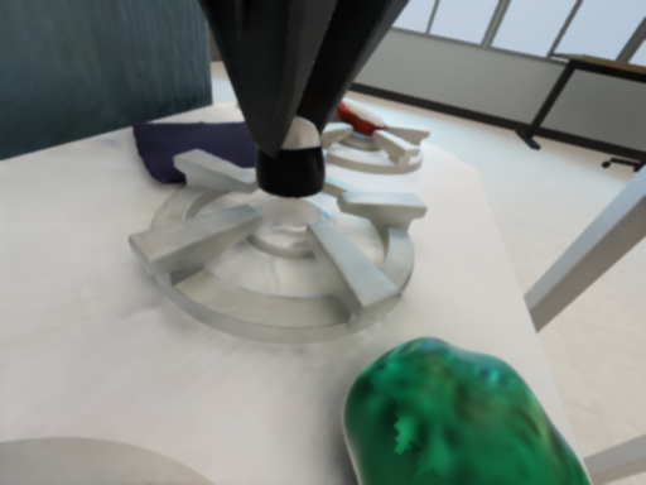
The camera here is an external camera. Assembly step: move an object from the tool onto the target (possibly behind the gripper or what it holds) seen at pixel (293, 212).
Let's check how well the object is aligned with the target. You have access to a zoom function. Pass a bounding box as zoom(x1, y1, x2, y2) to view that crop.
zoom(180, 100, 370, 290)
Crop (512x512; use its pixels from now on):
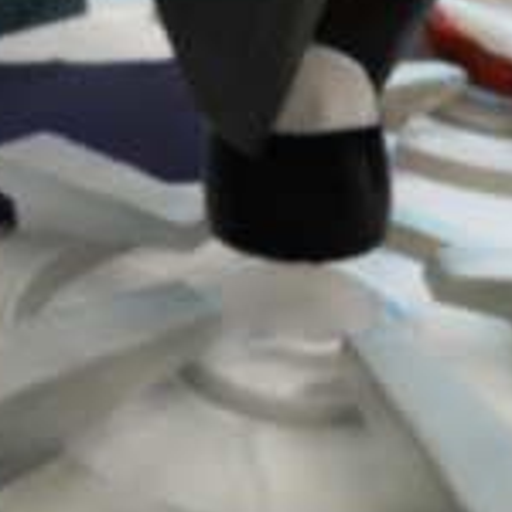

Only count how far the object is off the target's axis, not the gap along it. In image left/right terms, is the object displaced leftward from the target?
Yes

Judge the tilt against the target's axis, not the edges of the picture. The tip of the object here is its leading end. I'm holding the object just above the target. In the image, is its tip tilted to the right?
Yes

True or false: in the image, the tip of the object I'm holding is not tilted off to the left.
True

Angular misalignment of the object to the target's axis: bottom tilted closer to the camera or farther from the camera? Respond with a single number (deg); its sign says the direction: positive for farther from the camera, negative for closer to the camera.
-9

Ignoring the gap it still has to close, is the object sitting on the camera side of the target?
Yes

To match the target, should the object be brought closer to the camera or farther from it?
Farther

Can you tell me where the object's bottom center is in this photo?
(294,231)

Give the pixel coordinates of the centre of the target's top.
(305,301)

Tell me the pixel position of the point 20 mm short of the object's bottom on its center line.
(292,108)

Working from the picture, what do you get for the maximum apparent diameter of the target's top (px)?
188 px

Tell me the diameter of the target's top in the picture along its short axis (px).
101 px

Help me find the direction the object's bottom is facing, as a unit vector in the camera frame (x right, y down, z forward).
[-0.05, 0.86, 0.50]

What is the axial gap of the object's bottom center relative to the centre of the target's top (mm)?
17 mm

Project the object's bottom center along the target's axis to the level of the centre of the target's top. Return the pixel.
(286,313)

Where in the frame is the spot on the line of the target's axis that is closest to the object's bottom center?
(314,220)

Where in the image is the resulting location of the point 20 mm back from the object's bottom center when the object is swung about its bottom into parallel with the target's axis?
(305,114)
